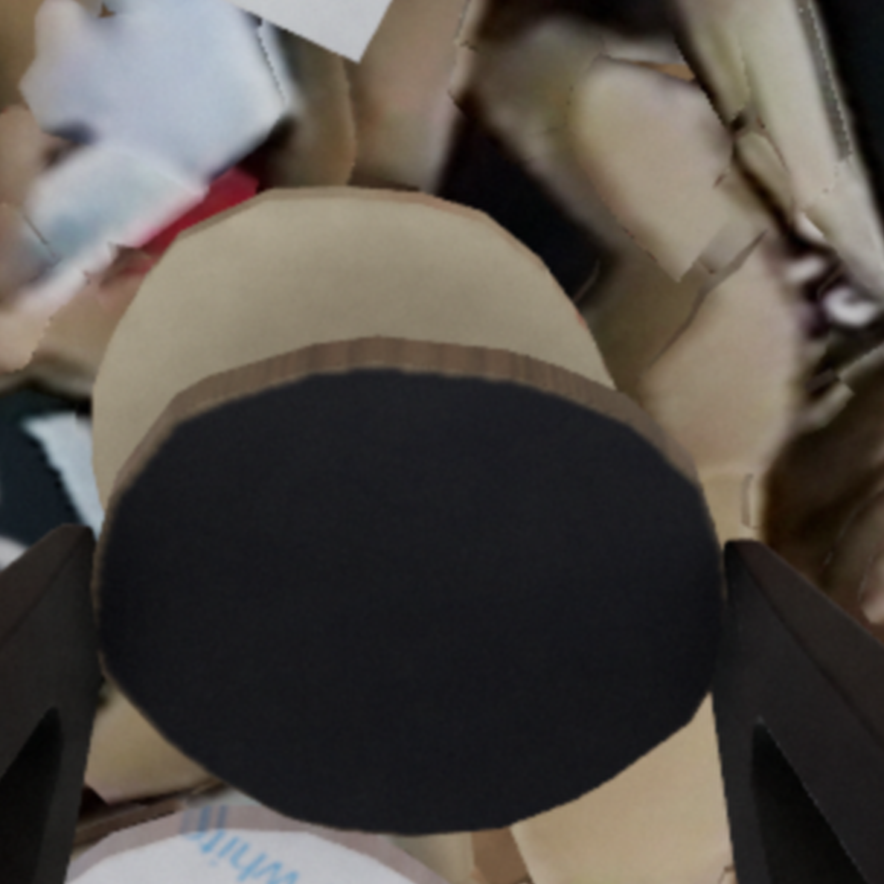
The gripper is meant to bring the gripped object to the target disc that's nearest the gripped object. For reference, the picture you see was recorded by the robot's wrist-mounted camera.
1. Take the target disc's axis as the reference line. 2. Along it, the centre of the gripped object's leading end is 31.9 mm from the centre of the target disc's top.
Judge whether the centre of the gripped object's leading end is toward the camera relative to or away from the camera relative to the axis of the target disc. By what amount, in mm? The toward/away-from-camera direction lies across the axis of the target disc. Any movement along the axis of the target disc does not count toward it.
toward, 5.3 mm
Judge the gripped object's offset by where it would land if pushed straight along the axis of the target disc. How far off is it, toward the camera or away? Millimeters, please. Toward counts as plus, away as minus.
+5.3 mm
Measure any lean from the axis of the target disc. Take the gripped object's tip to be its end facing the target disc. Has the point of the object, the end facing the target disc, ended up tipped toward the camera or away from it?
Toward the camera
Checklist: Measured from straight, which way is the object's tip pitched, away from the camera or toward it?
The tip is pitched 6.8° toward the camera.
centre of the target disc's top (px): (350, 450)
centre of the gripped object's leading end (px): (408, 590)
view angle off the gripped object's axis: 42.9°
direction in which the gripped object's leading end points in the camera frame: [0.03, -0.46, 0.89]
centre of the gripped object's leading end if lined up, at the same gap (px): (333, 636)
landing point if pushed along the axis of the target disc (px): (410, 412)
